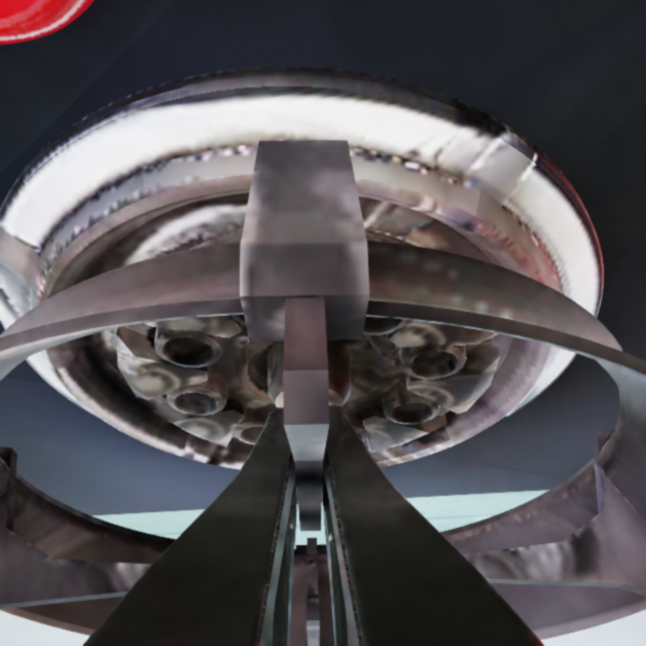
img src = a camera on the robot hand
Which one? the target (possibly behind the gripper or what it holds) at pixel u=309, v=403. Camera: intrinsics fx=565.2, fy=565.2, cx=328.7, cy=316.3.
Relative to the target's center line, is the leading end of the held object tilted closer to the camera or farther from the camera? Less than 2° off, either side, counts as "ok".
ok
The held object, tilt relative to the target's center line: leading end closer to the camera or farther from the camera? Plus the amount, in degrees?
1° farther
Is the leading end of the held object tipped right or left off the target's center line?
left
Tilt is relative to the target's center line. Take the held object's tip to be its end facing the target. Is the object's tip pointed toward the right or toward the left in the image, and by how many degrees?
Toward the left, 2°
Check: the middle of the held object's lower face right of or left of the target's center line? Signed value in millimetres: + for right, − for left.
0.3
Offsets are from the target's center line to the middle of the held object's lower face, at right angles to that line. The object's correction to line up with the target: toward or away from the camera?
Away
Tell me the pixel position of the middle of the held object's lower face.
[309, 438]
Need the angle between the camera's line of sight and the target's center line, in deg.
60
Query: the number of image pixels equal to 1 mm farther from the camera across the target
1.3
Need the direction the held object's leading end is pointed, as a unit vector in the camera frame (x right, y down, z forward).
[-0.04, -0.78, 0.63]
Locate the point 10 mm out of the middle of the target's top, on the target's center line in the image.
[309, 427]
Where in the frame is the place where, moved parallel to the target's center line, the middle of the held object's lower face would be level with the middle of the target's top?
[310, 394]
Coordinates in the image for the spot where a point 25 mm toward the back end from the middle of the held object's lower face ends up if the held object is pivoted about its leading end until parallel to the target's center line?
[308, 508]
